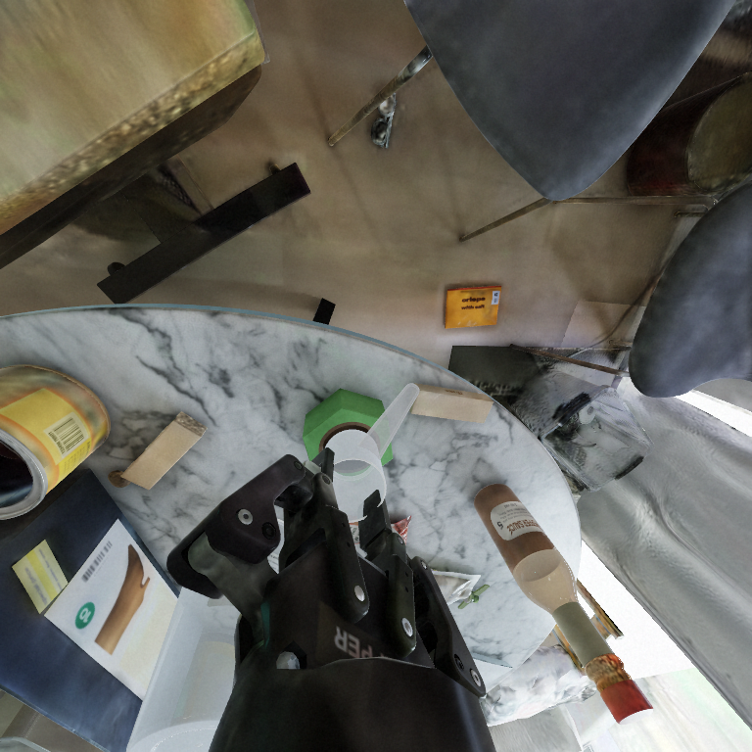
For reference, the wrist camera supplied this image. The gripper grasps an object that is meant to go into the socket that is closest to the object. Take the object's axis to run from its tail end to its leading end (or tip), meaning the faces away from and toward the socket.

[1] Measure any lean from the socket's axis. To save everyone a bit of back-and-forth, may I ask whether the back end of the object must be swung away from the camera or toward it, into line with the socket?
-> Away

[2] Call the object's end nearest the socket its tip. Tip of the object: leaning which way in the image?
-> Right

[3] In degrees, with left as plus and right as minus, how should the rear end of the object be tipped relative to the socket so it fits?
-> -2°

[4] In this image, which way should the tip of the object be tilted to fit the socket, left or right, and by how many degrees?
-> Left, 2 degrees
